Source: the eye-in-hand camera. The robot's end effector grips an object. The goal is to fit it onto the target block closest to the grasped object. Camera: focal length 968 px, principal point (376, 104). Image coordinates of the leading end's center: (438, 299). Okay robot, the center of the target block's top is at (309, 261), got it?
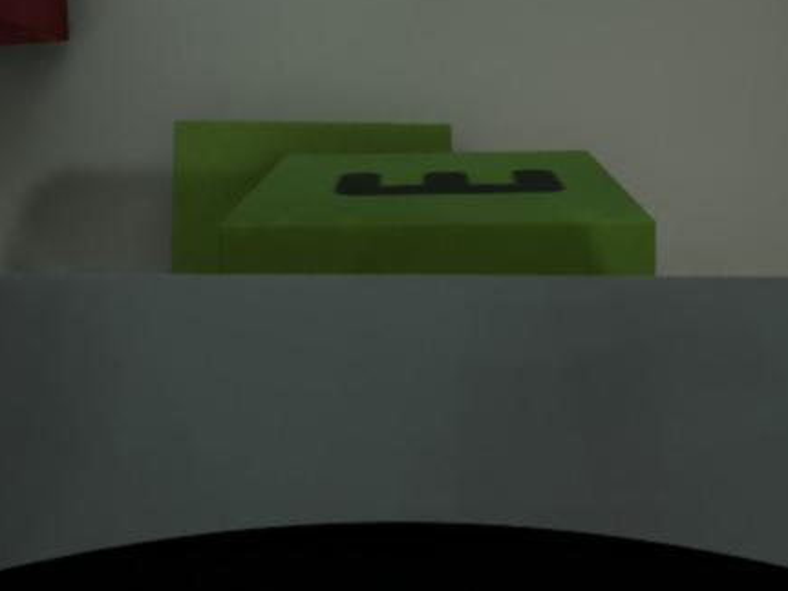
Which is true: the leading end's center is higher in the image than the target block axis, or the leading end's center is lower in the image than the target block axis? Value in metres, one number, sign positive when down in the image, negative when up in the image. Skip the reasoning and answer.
0.005
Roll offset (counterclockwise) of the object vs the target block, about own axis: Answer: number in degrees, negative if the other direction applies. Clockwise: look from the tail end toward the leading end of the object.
2
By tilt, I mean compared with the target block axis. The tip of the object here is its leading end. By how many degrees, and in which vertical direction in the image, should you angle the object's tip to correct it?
9° down
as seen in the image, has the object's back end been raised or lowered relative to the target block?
it's been lowered.
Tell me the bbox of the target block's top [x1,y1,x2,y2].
[165, 117, 453, 409]
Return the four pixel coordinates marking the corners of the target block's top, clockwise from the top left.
(174, 117), (453, 123), (448, 409), (165, 399)
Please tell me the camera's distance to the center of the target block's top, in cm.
17.3 cm
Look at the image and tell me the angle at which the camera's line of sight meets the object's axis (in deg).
18
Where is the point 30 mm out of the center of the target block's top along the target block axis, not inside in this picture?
(285, 285)
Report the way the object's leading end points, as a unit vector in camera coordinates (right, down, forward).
[0.06, -0.11, 0.99]
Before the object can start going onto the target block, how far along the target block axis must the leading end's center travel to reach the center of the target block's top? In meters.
Hard to tell when looking along the axis: roughly 0.004 to 0.022 m. A side view would settle it.
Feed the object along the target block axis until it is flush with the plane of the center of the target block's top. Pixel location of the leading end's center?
(437, 291)
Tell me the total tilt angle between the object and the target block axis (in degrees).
9
